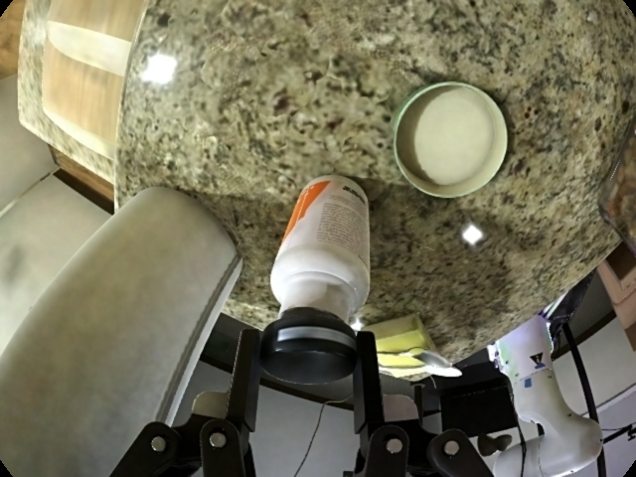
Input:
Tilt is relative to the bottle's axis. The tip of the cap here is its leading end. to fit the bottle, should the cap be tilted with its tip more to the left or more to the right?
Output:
right
